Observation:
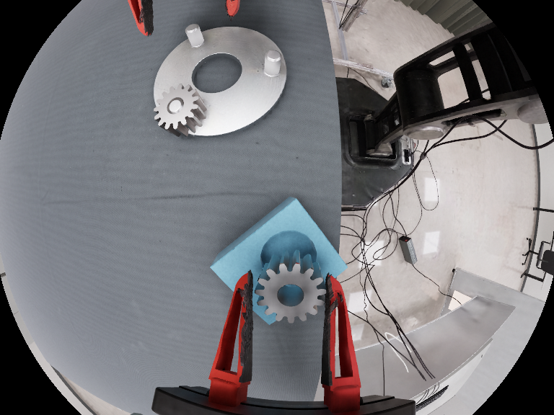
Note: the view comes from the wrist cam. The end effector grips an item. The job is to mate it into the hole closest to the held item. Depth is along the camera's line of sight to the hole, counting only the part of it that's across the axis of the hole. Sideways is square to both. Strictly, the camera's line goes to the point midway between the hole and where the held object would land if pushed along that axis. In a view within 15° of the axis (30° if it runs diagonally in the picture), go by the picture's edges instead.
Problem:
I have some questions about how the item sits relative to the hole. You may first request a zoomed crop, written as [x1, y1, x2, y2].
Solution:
[240, 210, 360, 330]
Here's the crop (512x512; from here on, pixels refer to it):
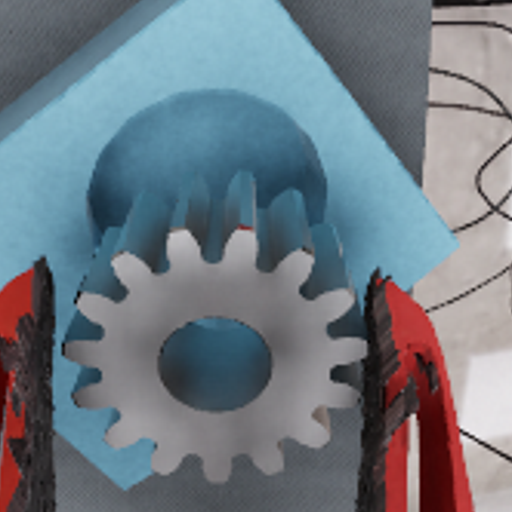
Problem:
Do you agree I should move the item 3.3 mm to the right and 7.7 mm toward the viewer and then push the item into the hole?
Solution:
No. Swing the item's rear end 10° to the right and 4° away from the viewer, pivoting on its leading end. Then make that move, and slide it straight in.
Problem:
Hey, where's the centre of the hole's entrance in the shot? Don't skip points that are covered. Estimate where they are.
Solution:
(209, 206)
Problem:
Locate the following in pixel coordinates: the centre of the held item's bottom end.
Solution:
(220, 289)
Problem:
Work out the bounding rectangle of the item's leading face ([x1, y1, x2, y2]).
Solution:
[92, 169, 349, 394]
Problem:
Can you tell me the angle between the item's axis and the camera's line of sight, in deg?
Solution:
25
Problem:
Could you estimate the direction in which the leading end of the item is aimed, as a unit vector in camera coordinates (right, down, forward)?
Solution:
[0.10, -0.08, 0.99]
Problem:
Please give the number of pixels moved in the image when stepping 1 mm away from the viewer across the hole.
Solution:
5.1
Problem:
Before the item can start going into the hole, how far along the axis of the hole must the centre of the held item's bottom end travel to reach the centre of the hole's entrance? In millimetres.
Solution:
17.5 mm
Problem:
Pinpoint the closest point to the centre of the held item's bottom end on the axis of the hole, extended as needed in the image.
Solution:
(224, 243)
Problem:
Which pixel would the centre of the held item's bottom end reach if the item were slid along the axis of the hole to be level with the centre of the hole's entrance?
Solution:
(205, 248)
